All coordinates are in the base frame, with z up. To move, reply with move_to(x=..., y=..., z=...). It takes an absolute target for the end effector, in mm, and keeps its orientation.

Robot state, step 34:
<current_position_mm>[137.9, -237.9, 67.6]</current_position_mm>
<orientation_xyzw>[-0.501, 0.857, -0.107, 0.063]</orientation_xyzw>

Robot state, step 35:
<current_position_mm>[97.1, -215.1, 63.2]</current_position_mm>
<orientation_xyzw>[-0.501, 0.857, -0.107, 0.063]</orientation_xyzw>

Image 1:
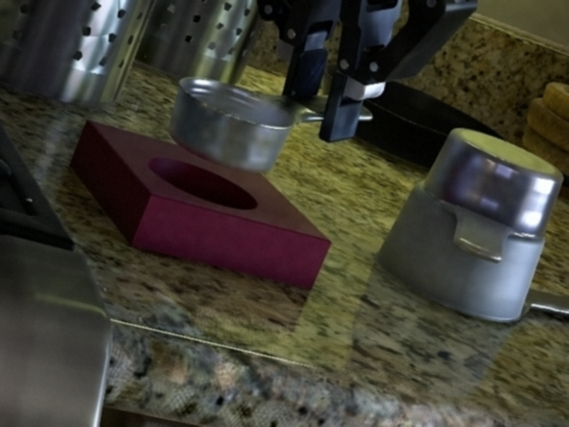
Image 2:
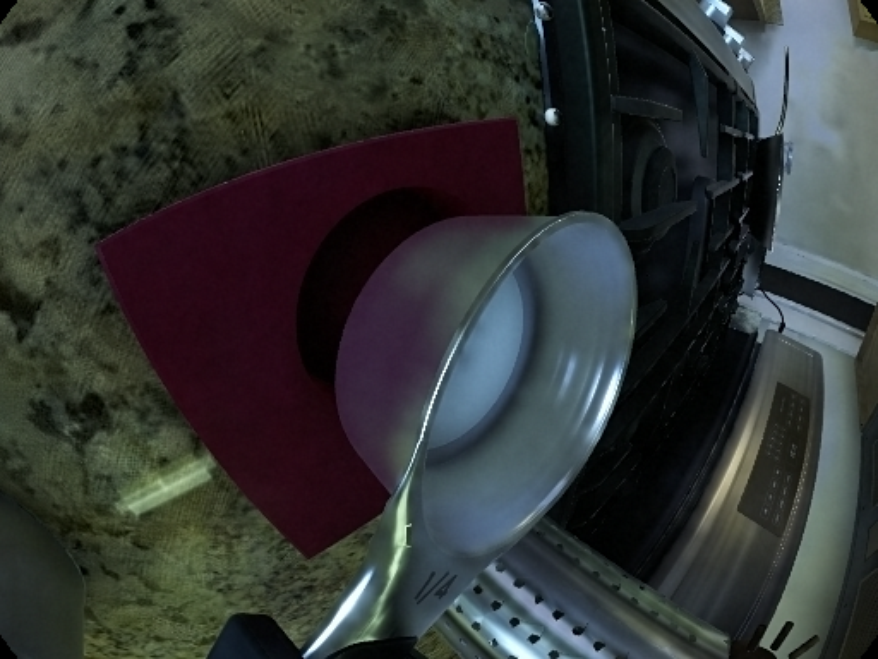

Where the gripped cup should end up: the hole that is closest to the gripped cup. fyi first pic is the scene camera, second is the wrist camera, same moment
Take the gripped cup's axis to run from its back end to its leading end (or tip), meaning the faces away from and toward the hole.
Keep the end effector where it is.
move_to(x=97.1, y=-215.1, z=63.2)
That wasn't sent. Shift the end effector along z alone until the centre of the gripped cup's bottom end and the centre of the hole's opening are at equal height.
move_to(x=97.1, y=-215.1, z=45.7)
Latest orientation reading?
[-0.501, 0.857, -0.107, 0.063]
